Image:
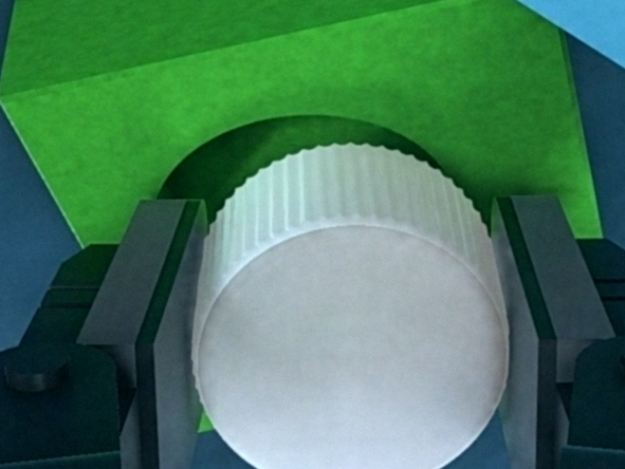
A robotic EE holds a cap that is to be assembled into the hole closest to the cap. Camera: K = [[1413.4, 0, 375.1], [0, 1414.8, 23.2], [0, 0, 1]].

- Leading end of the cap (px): (347, 278)
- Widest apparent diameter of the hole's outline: 303 px
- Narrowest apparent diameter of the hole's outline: 201 px
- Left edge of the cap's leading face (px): (198, 287)
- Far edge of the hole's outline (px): (312, 316)
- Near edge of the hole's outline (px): (298, 114)
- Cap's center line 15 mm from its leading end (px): (352, 352)
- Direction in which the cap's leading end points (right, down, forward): [-0.05, -0.32, 0.95]
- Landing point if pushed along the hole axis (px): (344, 233)
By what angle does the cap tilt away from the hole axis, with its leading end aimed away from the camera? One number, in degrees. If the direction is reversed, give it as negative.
22
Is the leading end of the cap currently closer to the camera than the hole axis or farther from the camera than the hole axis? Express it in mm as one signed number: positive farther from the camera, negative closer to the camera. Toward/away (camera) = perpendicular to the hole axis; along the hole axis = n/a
2
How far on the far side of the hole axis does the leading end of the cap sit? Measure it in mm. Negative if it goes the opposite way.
2
